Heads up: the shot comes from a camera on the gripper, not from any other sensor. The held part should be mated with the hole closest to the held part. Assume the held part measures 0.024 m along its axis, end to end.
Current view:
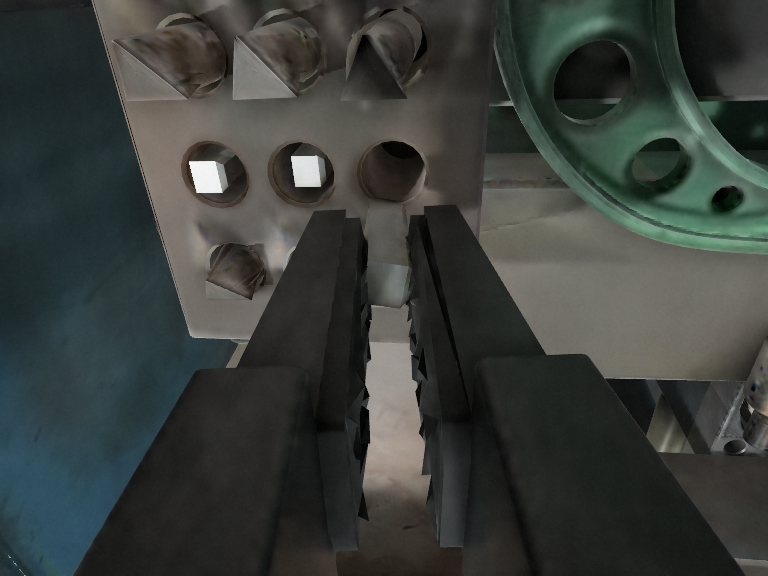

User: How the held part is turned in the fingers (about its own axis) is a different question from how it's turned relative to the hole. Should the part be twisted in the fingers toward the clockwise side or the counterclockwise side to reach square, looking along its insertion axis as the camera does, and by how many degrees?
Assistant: the counterclockwise side, 12 degrees

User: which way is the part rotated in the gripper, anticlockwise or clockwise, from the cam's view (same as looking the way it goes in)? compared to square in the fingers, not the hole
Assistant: clockwise

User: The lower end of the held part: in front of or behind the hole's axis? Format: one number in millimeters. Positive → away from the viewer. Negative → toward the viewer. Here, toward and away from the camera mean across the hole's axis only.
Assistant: 2.8

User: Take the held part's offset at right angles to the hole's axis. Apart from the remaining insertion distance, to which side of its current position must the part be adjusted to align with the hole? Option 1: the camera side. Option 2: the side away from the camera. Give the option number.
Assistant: 1

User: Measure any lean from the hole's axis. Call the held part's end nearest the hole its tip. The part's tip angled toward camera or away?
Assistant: away

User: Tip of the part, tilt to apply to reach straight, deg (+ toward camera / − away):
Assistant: 4°

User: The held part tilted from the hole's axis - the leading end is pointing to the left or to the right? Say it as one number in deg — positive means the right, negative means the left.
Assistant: -6

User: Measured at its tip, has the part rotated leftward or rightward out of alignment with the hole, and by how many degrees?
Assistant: Leftward, 6°
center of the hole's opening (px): [393, 174]
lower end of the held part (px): [385, 216]
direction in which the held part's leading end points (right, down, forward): [-0.01, -0.48, 0.87]
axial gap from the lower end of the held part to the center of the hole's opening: 12.8 mm
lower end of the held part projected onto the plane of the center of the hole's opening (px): [392, 188]
